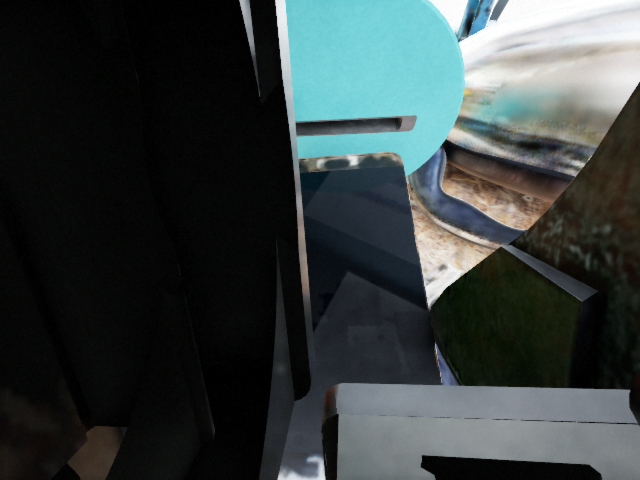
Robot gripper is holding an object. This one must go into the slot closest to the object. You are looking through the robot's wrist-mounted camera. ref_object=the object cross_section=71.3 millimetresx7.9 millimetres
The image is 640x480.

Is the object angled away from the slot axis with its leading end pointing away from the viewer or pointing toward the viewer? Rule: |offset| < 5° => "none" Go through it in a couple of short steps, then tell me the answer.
If it were straight, the object would be seen about 44° from end-on
It's seen about 46° from end-on
Its tail end leans 46 - 44 = 2° away from the viewer, so its leading end points toward the viewer
Final answer: none
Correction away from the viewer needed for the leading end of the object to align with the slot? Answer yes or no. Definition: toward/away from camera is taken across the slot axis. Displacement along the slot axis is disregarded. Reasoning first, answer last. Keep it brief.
Leading end at (338, 159), slot at (340, 127)
Gap along the axis ≈ 21.5 mm
Pushed straight in, it lands at (338, 134)
Its miss has a component of 7.1 px away from the viewer
Scale that way ≈ 1.37 px/mm
Offset = 7.1 / 1.37 = 5.2 mm
Final answer: no
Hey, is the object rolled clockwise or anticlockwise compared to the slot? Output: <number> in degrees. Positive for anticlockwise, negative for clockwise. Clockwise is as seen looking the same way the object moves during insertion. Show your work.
Across its leading end, its midline runs from (285, 163) to (394, 155)
Matched to the slot, that would run from (284, 161) to (394, 156)
So it's rolled about 2° anticlockwise
Final answer: 2
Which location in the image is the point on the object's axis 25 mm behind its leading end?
(339, 193)
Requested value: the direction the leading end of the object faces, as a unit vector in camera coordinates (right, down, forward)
[0.01, -0.89, 0.45]
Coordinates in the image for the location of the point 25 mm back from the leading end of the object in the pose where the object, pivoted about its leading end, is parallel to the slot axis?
(338, 193)
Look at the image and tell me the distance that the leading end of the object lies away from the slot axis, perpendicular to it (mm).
5.4
